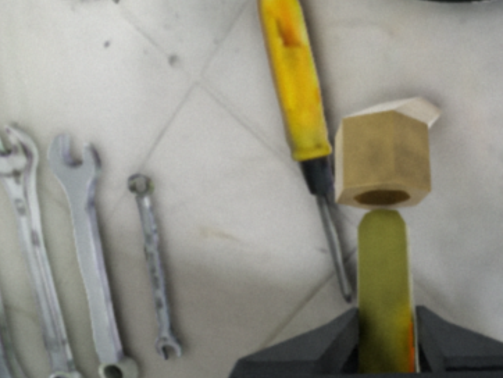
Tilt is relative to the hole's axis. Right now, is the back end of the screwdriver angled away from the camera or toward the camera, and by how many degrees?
Toward the camera, 4.7 degrees
